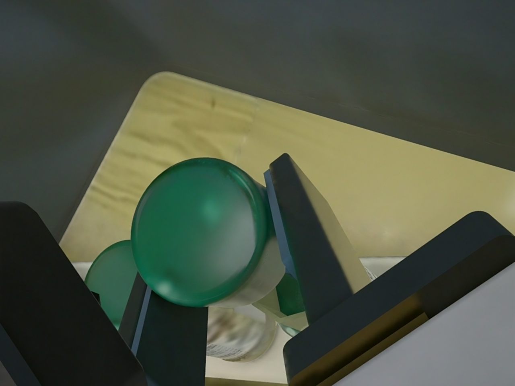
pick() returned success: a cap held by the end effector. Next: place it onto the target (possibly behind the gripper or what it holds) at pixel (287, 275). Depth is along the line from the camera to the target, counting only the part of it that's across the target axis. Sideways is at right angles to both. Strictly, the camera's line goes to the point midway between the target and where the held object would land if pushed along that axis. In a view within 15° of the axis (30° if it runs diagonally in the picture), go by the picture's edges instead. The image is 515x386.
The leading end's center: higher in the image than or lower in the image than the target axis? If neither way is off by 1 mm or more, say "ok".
ok
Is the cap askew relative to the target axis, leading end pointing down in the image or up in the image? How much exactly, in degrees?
4° up
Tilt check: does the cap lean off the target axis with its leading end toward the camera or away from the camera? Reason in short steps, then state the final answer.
If it were straight, the cap would be seen about 32° from end-on
It's seen about 25° from end-on
Its tail end leans 32 - 25 = 7° toward the camera, so its leading end points away from the camera
Answer: away
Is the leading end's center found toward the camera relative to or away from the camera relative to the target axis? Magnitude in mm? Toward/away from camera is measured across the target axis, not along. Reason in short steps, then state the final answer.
Leading end at (232, 242), target at (287, 275)
Gap along the axis ≈ 29.2 mm
Pushed straight on, it lands at (276, 266)
Its miss has a component of 14.4 px away from the camera
Scale that way ≈ 2.93 px/mm
Offset = 14.4 / 2.93 = 4.9 mm
Answer: 4.9 mm away
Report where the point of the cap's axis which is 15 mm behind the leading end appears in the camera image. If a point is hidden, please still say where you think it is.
(208, 233)
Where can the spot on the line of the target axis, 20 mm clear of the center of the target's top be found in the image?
(259, 260)
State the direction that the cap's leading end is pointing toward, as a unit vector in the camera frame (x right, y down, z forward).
[0.35, 0.21, 0.91]
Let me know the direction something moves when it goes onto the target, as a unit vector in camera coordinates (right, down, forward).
[0.43, 0.33, 0.84]
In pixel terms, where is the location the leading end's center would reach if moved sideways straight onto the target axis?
(244, 252)
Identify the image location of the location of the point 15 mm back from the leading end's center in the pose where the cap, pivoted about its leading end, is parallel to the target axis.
(203, 226)
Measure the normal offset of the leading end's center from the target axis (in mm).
5.0
